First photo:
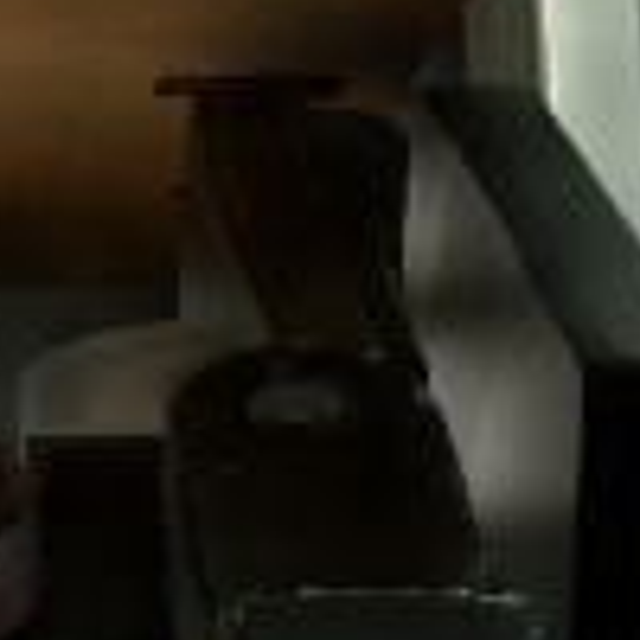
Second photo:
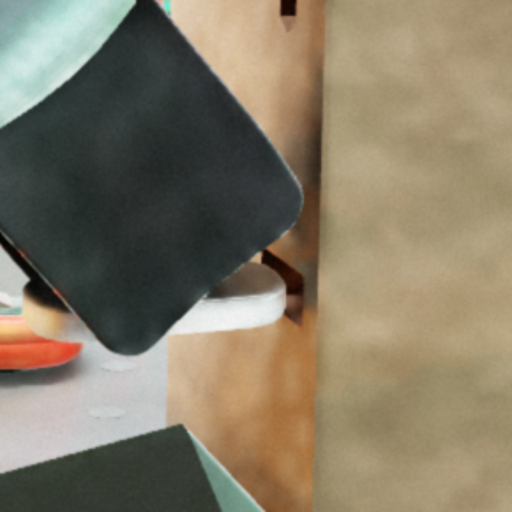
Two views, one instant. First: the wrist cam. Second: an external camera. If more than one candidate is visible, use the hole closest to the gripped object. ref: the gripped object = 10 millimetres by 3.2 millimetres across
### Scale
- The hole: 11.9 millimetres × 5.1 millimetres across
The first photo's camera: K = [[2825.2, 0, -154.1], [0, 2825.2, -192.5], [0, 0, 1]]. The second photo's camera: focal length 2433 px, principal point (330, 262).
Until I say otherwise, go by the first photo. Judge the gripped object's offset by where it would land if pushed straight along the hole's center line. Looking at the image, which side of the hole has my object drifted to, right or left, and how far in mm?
Right, 5 mm
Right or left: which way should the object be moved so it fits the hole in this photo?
left
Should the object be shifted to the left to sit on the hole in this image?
Yes
